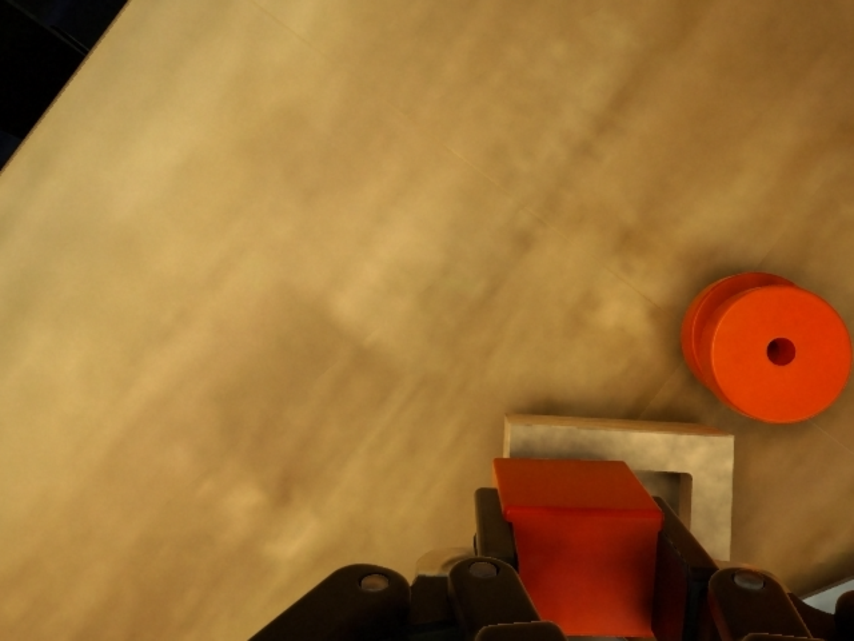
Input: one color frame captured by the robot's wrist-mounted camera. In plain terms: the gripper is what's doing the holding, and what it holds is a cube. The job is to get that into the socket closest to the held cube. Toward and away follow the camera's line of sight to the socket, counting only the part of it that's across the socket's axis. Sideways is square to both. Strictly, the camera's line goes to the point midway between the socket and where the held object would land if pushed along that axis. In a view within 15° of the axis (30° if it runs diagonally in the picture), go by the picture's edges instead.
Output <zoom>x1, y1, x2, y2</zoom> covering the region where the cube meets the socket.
<zoom>390, 201, 830, 641</zoom>
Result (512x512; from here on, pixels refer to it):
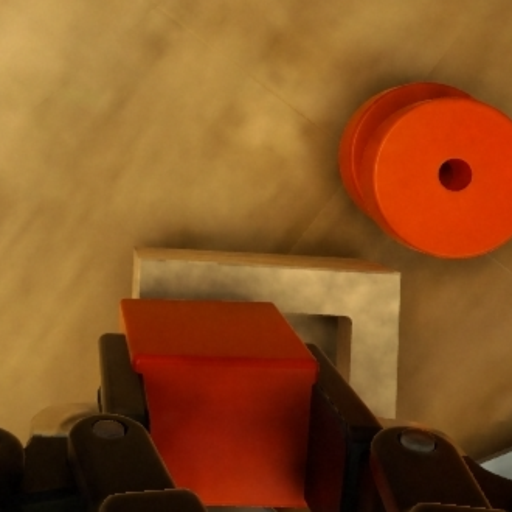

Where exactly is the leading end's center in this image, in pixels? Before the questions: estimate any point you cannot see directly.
(193, 361)

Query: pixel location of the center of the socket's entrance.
(259, 388)

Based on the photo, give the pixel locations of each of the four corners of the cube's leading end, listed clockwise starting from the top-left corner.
(119, 296), (274, 300), (267, 426), (115, 421)

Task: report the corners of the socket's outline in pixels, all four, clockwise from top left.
(174, 305), (352, 316), (346, 473), (168, 460)

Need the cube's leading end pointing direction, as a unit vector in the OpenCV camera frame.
[0.03, -0.13, 0.99]

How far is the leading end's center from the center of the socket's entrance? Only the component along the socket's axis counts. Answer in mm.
4 mm

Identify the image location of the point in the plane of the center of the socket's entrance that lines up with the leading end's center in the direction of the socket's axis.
(191, 356)

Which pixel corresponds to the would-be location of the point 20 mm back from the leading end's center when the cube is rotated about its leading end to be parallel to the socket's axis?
(205, 387)

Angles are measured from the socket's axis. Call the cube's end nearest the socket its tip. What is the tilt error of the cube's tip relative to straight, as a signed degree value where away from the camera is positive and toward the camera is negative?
-8.9°

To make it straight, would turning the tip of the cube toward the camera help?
No

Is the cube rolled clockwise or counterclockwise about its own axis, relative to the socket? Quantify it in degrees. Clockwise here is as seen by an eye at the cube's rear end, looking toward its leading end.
Counterclockwise, 1.2°

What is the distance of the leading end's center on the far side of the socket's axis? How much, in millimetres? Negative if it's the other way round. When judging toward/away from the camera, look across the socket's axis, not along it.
-13

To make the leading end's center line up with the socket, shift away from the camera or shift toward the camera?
Away
